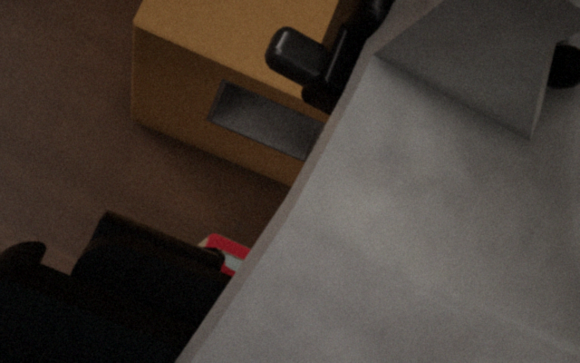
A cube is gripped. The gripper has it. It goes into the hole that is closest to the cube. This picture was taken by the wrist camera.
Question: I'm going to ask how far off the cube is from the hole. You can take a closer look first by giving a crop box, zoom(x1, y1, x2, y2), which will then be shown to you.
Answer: zoom(100, 10, 420, 330)
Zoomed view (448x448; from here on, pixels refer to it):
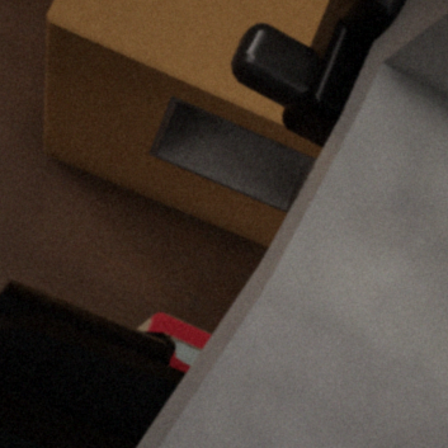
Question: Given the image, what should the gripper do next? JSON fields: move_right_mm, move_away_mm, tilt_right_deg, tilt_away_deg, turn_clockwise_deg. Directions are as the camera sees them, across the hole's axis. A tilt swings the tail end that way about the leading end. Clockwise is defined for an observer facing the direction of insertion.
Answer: {"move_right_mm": -6.8, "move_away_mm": -19.0, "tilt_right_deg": 0, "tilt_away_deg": 8, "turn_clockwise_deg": -5}
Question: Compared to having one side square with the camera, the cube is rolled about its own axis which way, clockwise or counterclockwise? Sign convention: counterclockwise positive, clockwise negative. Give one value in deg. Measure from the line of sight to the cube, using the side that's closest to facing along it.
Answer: -13.1
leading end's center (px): x=200, y=352
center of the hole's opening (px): x=237, y=161
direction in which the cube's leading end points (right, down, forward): [0.31, -0.86, 0.42]
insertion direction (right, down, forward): [0.33, -0.90, 0.29]
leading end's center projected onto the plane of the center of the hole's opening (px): x=256, y=201
